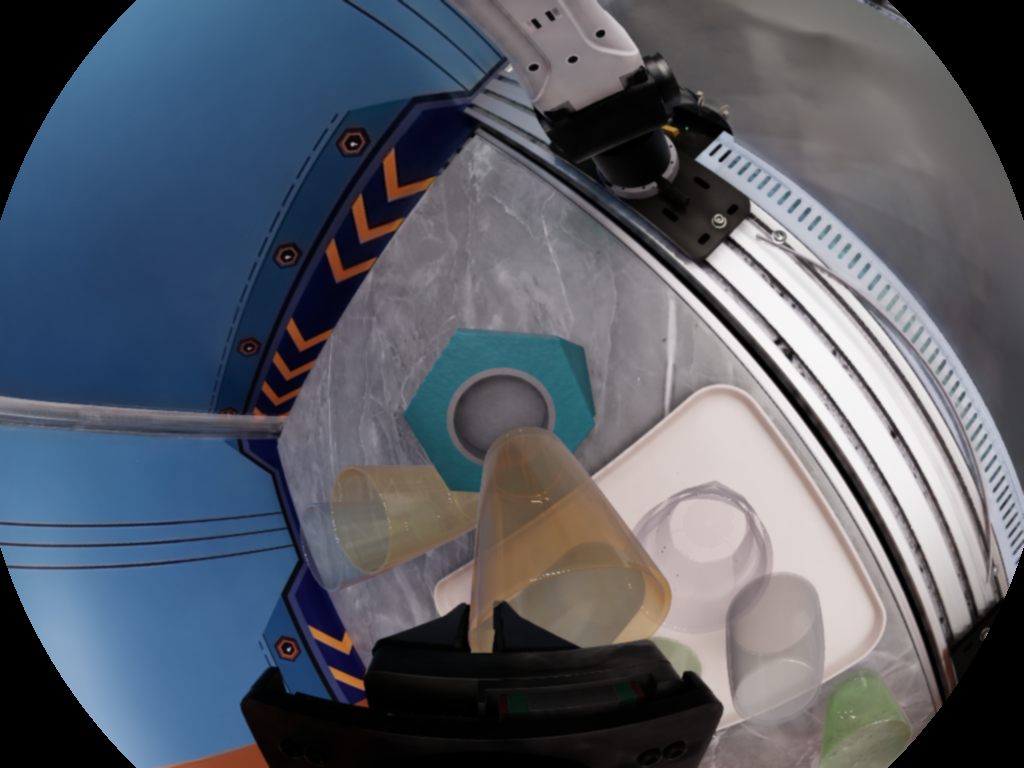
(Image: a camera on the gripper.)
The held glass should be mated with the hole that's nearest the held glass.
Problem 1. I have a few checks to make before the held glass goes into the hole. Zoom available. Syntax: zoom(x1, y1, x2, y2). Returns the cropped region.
zoom(330, 320, 710, 700)
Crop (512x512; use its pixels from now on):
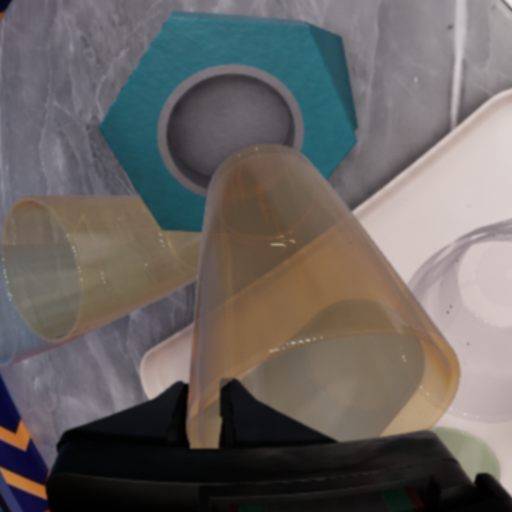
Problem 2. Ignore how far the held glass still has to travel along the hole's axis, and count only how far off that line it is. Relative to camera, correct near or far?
Near
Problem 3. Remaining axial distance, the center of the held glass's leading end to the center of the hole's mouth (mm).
11 mm
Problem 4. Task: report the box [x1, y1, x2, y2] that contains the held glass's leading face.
[207, 142, 319, 240]
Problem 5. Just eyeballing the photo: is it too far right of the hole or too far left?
It's too far right.
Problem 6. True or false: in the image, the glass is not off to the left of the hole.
True
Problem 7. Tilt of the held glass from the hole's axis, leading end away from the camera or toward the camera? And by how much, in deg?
2° toward
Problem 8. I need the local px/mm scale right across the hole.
1.9
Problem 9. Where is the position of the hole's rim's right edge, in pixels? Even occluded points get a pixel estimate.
(294, 121)
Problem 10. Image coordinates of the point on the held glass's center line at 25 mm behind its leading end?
(272, 220)
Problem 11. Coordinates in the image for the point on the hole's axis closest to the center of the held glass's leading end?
(232, 144)
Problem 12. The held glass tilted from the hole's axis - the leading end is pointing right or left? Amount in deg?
1° left
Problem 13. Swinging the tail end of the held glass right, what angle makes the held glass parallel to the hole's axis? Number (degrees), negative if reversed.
-1
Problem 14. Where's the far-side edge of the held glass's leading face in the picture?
(274, 238)
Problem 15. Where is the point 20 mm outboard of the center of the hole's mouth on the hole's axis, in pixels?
(234, 151)
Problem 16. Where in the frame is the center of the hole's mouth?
(231, 136)
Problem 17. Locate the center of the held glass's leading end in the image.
(264, 194)
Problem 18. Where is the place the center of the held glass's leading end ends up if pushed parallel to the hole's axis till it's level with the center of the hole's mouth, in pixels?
(261, 184)
